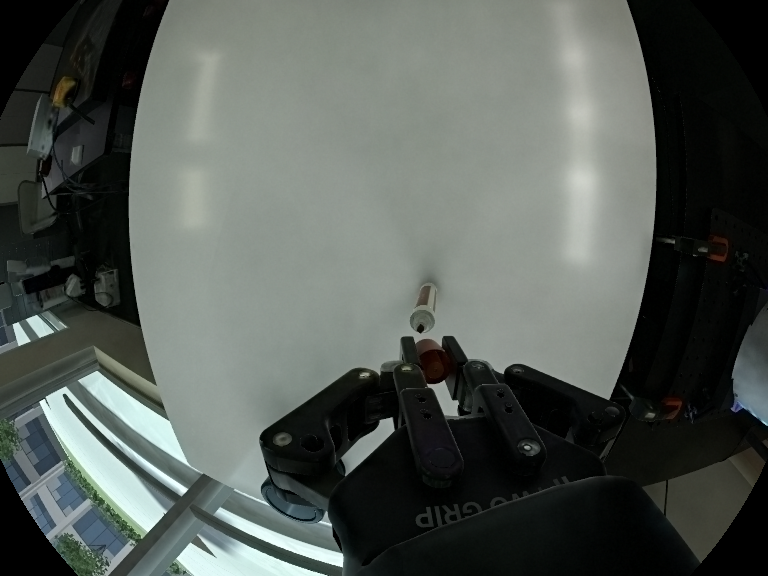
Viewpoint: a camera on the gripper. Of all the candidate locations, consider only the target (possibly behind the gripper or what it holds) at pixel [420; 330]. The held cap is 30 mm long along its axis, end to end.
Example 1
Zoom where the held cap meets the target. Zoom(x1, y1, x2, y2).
zoom(370, 310, 470, 410)
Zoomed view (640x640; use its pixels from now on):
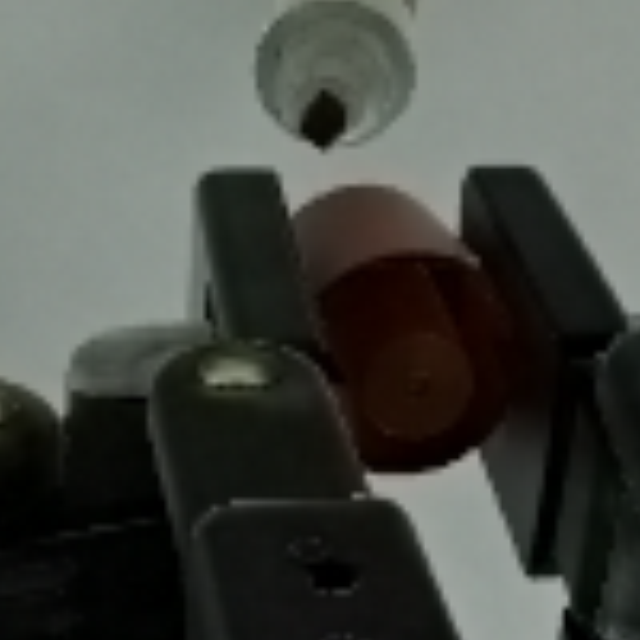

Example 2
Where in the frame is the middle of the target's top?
[321, 131]

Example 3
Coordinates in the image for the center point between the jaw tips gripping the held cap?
[362, 263]

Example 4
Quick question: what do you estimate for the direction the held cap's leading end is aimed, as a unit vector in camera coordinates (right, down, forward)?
[-0.01, -0.07, 1.00]

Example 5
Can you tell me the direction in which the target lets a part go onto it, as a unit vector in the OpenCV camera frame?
[0.20, -0.23, 0.95]

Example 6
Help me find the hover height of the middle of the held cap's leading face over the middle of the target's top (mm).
17.7

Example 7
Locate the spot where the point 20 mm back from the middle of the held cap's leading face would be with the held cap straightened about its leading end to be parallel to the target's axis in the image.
[344, 378]

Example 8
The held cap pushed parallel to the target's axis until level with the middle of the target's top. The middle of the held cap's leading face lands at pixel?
[370, 201]

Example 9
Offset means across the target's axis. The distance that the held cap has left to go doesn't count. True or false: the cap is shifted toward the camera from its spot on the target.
False

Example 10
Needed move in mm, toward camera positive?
6.7 mm

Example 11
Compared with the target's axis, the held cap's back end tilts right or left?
right

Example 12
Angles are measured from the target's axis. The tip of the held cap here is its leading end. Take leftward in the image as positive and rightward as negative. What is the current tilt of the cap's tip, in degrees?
11°

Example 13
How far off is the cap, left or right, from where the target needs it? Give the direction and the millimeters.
6.2 mm right

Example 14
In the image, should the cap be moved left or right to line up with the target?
Left

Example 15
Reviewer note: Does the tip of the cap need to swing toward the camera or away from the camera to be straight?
The tip needs to swing 11° toward the camera.
